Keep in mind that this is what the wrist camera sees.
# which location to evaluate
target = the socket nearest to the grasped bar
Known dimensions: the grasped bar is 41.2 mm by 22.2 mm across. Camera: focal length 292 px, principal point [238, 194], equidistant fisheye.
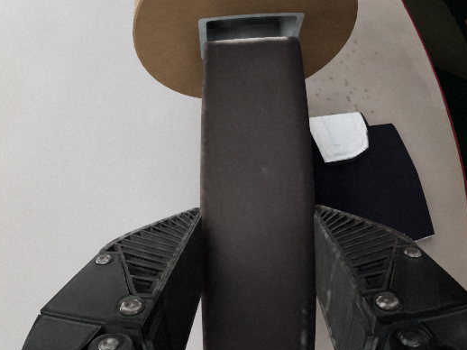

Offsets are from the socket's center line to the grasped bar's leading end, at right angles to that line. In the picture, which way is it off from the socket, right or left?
left
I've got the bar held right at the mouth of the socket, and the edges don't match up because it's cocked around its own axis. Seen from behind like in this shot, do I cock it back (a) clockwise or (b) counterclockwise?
a
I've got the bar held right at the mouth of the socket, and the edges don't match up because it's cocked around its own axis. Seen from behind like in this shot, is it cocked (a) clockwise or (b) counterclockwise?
b
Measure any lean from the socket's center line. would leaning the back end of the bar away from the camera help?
no
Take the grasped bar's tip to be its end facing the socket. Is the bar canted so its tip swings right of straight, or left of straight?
Right
